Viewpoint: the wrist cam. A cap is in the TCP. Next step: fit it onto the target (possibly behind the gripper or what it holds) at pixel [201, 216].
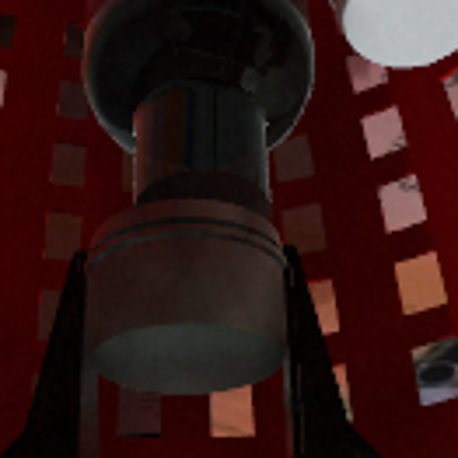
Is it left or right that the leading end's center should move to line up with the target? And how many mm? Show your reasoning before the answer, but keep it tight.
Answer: Leading end at (185, 246), target at (201, 216)
Gap along the axis ≈ 7.0 mm
Pushed straight on, it lands at (185, 210)
Its miss has a component of 16.0 px left
Scale that way ≈ 6.43 px/mm
Offset = 16.0 / 6.43 = 2.5 mm
=> right, 2.5 mm

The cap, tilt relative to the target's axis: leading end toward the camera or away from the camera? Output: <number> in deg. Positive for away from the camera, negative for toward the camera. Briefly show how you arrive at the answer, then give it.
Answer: Leading end at (185, 246)
10 mm back along its center line: (186, 306)
If it were straight, that would be at (185, 302)
The difference has a component of 5.2 px away from the camera
At about 3.75 px/mm, that's 5.2 / 3.75 = 1.4 mm
Its tail end leans asin(1.4 / 10) = 8° that way, so its leading end points toward the camera
=> -8

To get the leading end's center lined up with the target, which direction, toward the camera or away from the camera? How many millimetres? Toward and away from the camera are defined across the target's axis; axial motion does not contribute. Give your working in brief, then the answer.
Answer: Leading end at (185, 246), target at (201, 216)
Gap along the axis ≈ 7.0 mm
Pushed straight on, it lands at (185, 210)
Its miss has a component of 6.1 px toward the camera
Scale that way ≈ 4.01 px/mm
Offset = 6.1 / 4.01 = 1.5 mm
=> away, 1.5 mm

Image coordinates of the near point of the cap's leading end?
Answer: (184, 196)

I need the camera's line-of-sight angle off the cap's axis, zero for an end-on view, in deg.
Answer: 61°

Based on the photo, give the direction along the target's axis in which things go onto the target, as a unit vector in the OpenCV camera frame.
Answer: [0.02, -0.84, 0.55]

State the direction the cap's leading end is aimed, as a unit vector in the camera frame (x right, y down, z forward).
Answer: [0.01, -0.90, 0.43]

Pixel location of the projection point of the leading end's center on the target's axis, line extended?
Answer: (202, 252)
